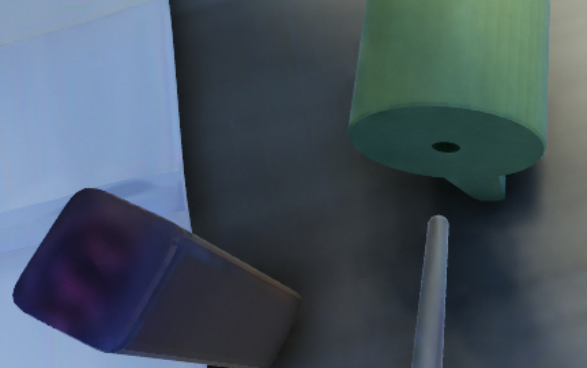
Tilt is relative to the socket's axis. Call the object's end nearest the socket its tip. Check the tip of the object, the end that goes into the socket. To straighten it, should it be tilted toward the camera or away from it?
Toward the camera

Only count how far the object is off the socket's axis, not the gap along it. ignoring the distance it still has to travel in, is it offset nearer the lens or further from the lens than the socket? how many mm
nearer the lens, 9.3 mm

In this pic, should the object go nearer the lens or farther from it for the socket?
Farther

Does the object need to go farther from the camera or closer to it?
Farther from the camera, by 9.3 mm.
